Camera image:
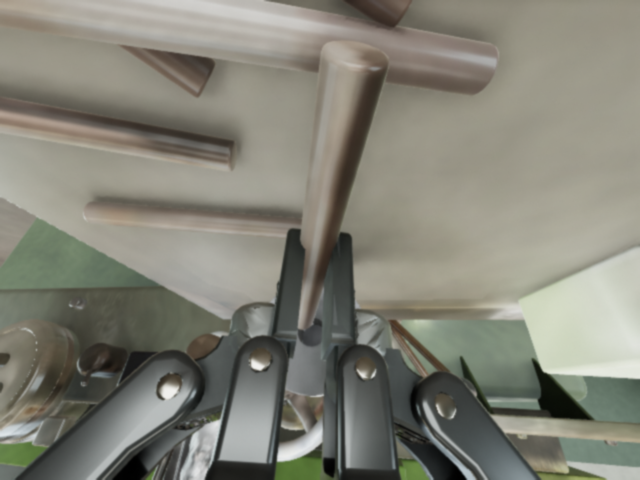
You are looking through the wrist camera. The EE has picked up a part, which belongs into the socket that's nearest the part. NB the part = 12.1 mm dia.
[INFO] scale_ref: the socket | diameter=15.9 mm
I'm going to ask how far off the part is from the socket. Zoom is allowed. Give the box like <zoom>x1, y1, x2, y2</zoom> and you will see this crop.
<zoom>250, 270, 350, 370</zoom>
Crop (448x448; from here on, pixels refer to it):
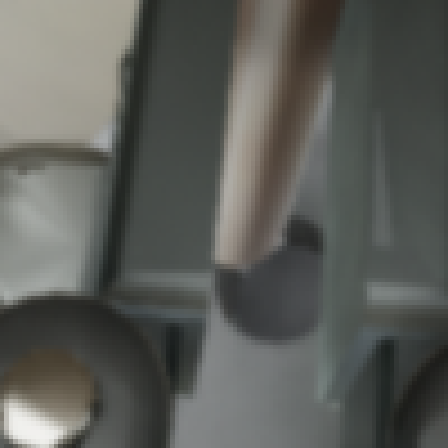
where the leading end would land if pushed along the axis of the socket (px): (246, 242)
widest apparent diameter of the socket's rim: 132 px
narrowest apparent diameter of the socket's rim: 125 px

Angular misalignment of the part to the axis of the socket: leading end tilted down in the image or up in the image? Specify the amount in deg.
down, 6°

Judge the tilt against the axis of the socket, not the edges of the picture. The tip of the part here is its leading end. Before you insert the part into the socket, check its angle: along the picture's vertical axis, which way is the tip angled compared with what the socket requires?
Down

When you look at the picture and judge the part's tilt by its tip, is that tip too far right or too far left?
The tip is too far left.

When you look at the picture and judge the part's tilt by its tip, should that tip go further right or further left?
The tip should go further right.
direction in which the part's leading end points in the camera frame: [-0.13, 0.60, 0.79]
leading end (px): (234, 220)

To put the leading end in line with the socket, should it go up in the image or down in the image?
down

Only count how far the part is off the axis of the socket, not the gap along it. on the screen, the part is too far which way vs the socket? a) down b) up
b
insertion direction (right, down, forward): [0.09, 0.52, 0.85]
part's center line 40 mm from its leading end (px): (266, 64)
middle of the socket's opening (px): (276, 276)
